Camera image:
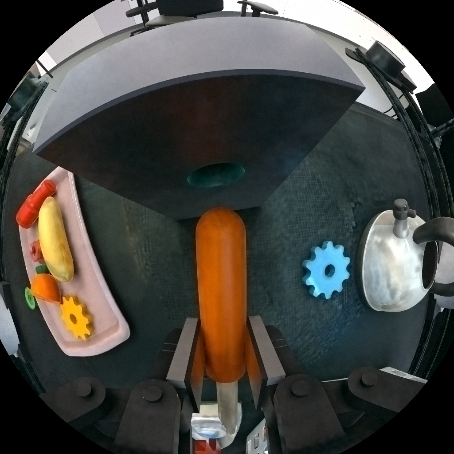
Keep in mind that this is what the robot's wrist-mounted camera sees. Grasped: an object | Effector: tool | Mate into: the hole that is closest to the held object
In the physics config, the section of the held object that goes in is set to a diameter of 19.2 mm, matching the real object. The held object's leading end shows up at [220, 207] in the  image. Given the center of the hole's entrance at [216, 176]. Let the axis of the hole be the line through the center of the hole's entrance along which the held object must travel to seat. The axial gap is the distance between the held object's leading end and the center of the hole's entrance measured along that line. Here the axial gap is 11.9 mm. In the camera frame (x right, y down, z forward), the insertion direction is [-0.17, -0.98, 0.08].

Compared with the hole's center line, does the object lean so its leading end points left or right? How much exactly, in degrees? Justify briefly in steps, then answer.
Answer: Leading end at [220, 207]
50 mm back along its center line: [223, 328]
If it were straight, that would be at [241, 330]
The difference has a component of 17.7 px left
At about 2.43 px/mm, that's 17.7 / 2.43 = 7.3 mm
Its tail end leans asin(7.3 / 50) = 8° that way, so its leading end points right
Answer: 8 degrees right

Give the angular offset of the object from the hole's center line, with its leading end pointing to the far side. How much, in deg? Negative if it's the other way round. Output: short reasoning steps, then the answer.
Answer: Leading end at [220, 207]
50 mm back along its center line: [223, 328]
If it were straight, that would be at [241, 330]
The difference has a component of 4.0 px to the far side
At about 1.1 px/mm, that's 4.0 / 1.1 = 3.6 mm
Its tail end leans asin(3.6 / 50) = 4° that way, so its leading end points to the near side
Answer: -4

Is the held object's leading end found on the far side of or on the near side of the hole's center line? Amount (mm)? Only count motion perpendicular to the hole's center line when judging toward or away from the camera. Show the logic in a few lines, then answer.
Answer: Leading end at [220, 207], hole at [216, 176]
Gap along the axis ≈ 11.9 mm
Pushed straight in, it lands at [215, 178]
Its miss has a component of 1.4 px to the far side
Scale that way ≈ 0.93 px/mm
Offset = 1.4 / 0.93 = 1.5 mm
Answer: 1.5 mm to the far side

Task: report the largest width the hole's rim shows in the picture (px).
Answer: 58

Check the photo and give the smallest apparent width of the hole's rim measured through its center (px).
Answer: 22

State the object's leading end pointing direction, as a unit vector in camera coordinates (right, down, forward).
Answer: [-0.02, -1.00, 0.01]

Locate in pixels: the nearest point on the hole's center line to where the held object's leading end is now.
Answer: [221, 206]

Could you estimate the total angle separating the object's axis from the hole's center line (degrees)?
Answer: 9
